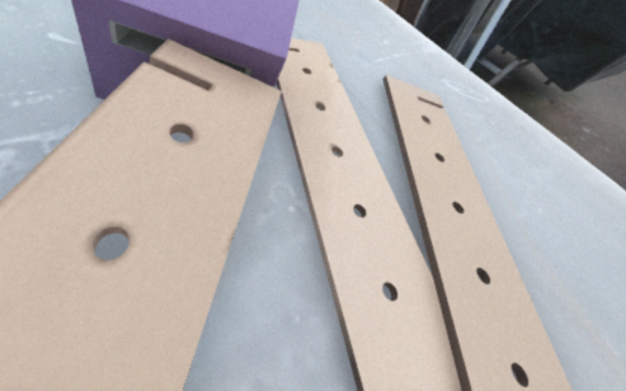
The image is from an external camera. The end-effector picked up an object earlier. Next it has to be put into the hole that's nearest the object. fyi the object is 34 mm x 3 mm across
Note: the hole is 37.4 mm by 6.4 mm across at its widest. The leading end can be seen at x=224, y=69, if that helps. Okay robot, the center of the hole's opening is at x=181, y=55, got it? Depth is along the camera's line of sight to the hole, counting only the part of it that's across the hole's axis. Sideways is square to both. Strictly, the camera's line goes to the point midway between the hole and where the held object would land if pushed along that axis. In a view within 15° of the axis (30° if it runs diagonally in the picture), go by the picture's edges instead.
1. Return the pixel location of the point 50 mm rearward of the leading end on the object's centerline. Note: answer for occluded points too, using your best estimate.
x=118, y=238

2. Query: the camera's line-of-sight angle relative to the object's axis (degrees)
38°

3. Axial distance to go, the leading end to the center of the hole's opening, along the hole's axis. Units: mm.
1.4 mm

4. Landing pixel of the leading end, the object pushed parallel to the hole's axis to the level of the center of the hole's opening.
x=225, y=66

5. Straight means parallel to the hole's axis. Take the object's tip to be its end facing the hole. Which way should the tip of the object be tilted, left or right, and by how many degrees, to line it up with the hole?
Left, 4 degrees

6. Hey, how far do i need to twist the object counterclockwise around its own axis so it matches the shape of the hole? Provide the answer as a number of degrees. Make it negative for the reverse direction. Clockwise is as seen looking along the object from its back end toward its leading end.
4

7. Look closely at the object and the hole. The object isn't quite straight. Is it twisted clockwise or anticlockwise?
clockwise
